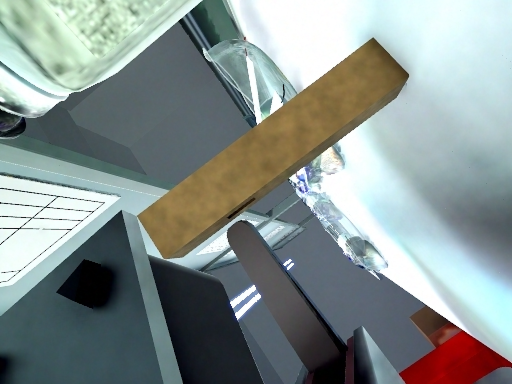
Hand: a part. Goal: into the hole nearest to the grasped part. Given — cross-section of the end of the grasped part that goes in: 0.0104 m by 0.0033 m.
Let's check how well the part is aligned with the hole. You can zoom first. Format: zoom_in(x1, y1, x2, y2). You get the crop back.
zoom_in(160, 190, 300, 330)
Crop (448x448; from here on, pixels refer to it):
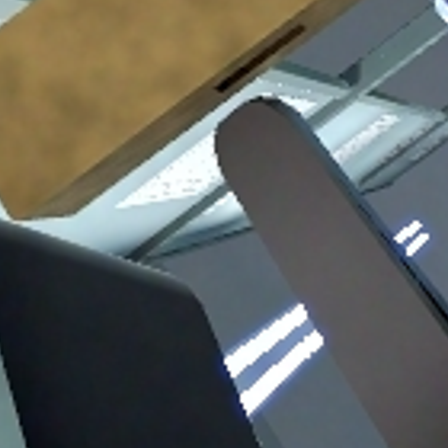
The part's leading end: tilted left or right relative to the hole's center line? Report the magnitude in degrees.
0°
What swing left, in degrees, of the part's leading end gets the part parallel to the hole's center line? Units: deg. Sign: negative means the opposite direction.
0
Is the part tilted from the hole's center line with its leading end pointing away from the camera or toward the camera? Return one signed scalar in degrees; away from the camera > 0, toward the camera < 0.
1
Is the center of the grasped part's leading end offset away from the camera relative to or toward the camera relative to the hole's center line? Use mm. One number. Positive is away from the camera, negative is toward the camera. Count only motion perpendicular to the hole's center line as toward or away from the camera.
-3
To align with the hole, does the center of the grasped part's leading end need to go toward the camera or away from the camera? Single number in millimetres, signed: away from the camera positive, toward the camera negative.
3
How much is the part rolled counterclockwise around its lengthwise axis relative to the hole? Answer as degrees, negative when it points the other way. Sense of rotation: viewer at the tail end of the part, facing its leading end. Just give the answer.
20
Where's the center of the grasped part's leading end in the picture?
(238, 110)
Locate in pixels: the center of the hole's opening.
(260, 58)
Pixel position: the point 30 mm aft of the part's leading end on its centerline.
(413, 361)
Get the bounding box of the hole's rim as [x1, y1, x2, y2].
[211, 22, 307, 93]
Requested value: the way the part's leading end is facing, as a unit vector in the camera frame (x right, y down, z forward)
[-0.58, -0.78, 0.23]
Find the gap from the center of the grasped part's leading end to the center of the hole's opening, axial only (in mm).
4 mm
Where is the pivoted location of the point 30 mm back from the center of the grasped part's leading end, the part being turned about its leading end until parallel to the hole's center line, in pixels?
(413, 360)
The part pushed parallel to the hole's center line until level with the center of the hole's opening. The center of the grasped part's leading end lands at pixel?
(217, 81)
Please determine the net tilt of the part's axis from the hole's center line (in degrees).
1°
